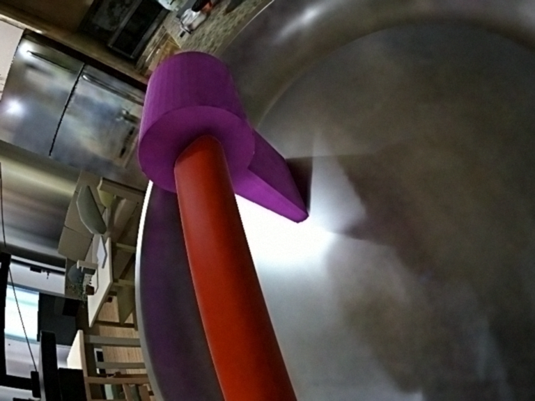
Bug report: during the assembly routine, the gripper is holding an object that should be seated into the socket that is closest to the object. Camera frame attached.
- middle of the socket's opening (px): [197, 156]
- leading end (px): [195, 146]
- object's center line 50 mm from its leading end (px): [232, 309]
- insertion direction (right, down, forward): [-0.26, -0.78, 0.57]
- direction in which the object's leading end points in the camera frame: [-0.30, -0.79, 0.54]

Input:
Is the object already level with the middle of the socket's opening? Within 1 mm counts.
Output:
yes
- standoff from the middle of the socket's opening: 1 mm
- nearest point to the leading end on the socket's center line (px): [197, 157]

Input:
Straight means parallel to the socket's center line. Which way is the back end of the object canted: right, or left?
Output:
It's canted right.

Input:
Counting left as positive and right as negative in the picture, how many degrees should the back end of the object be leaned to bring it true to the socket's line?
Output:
2°

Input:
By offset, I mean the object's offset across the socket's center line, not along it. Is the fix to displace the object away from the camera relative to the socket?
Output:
Yes

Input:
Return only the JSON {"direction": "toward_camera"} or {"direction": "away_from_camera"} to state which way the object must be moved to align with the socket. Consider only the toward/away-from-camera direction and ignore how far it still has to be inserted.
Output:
{"direction": "away_from_camera"}

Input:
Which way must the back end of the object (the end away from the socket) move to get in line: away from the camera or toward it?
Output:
Toward it

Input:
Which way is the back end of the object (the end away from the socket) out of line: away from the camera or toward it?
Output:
Away from the camera
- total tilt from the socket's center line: 3 degrees
